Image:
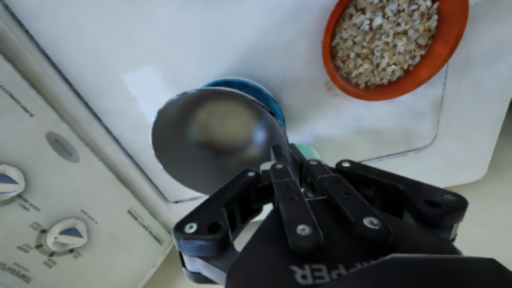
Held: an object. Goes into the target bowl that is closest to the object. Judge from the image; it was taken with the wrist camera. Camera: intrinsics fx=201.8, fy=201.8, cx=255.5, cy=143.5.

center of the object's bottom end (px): (227, 126)
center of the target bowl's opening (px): (235, 129)
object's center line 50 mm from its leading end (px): (219, 154)
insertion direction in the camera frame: [0.05, -0.54, 0.84]
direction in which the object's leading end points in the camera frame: [0.02, -0.55, 0.83]
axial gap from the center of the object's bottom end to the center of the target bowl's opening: 4.2 mm
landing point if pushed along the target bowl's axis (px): (227, 124)
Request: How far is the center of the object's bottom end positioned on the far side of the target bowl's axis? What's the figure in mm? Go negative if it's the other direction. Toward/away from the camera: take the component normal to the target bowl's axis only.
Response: -2.4
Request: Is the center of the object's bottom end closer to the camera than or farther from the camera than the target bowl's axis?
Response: closer
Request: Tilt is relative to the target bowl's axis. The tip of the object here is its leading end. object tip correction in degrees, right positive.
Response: 2
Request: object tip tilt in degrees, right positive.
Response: -2
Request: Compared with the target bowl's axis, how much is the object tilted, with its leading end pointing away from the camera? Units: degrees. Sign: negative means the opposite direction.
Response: 0
